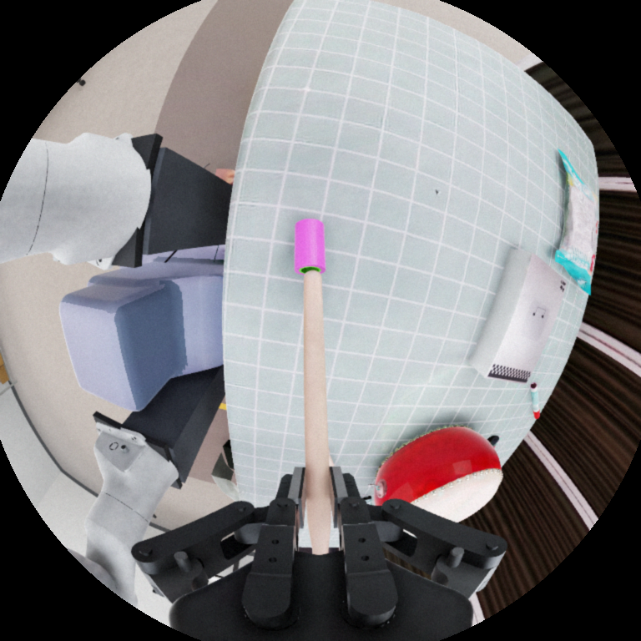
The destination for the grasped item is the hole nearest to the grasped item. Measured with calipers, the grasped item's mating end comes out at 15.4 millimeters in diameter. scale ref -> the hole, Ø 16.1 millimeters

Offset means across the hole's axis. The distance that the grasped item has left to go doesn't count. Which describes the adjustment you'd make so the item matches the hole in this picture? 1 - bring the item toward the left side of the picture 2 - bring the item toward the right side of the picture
1
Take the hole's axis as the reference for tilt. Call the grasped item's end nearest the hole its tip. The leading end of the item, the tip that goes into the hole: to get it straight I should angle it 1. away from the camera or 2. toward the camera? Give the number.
2
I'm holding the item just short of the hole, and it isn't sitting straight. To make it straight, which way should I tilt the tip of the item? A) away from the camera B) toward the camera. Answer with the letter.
B
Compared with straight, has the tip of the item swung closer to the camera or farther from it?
farther
